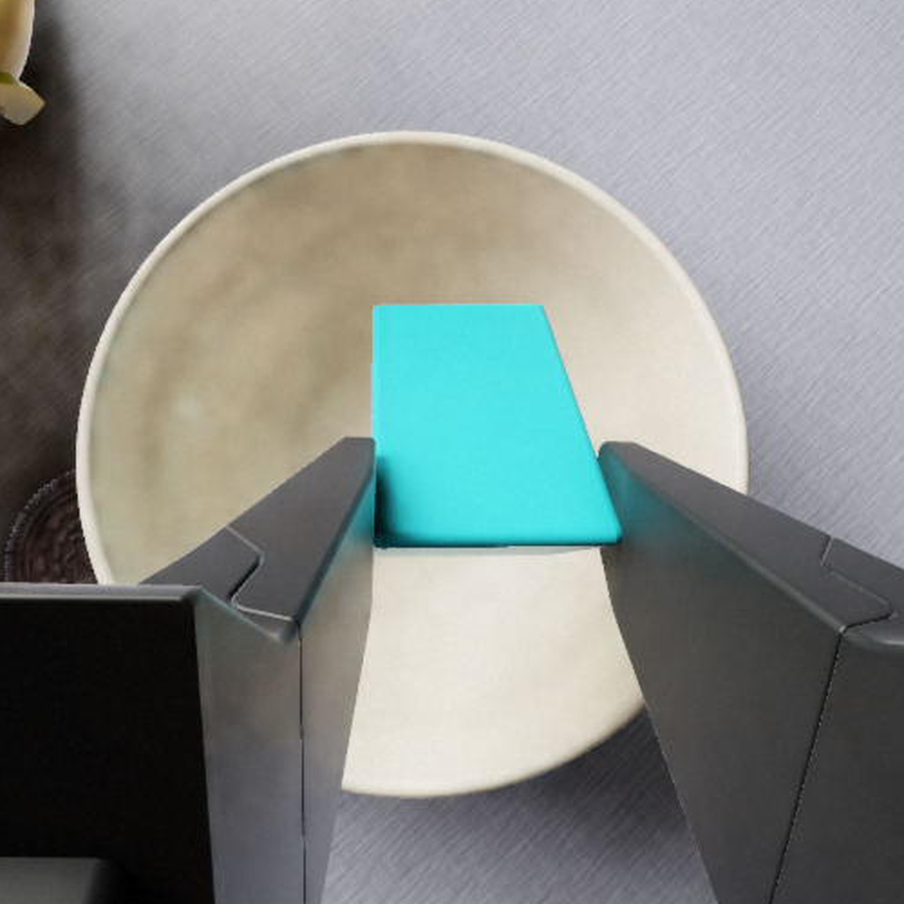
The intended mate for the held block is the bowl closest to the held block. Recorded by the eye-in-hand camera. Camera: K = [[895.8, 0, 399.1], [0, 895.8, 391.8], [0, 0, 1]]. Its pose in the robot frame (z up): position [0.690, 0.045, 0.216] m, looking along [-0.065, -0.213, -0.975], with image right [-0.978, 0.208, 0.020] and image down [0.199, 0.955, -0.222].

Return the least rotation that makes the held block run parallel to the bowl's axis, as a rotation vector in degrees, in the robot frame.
[0, 0, 0]
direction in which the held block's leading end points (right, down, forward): [-0.02, 0.23, 0.97]

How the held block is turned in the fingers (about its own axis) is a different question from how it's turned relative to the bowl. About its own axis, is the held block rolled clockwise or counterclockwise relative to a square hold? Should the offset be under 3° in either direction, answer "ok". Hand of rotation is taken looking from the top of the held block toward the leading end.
ok
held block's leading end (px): [461, 428]

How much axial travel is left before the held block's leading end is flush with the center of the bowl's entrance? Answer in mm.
Unclear from nearly end-on: probably 0 to 17 mm. A look from the side would settle it.
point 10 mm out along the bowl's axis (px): [417, 425]

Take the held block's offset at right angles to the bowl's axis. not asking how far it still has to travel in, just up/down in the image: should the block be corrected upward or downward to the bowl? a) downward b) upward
b

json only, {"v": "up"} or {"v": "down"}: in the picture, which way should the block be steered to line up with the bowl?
{"v": "up"}
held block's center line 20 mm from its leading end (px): [474, 401]
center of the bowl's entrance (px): [415, 436]
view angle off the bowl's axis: 10°
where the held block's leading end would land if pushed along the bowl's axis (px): [455, 441]
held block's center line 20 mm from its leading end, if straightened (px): [474, 401]

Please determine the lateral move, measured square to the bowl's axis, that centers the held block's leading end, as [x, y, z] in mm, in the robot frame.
[6.6, -2.4, 0.0]
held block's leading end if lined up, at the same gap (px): [418, 422]

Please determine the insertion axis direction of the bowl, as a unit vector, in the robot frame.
[0.00, 0.00, -1.00]
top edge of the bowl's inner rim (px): [414, 140]

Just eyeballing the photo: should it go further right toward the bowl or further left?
It should go further left.

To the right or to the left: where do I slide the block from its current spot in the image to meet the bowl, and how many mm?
To the left, 7 mm
